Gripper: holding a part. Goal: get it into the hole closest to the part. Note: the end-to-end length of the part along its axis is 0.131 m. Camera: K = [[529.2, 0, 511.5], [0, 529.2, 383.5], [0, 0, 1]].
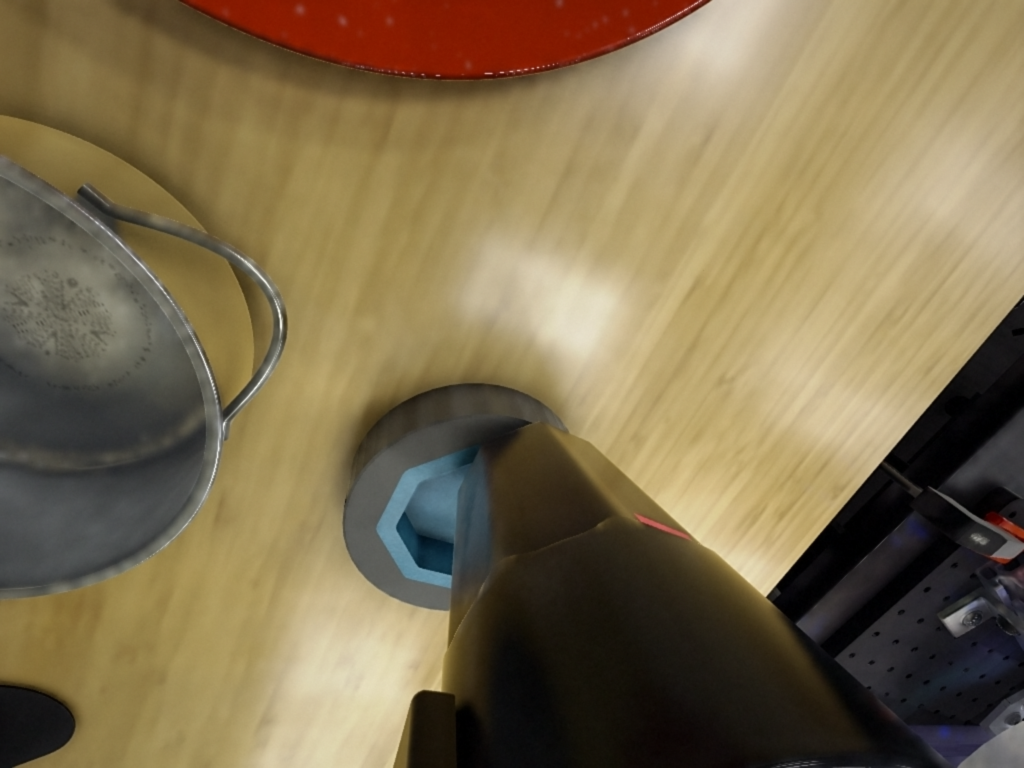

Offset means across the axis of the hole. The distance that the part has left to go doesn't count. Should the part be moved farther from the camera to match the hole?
Yes
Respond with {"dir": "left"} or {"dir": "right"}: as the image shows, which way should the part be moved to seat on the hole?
{"dir": "left"}
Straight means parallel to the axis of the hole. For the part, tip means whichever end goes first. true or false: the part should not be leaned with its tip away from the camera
true
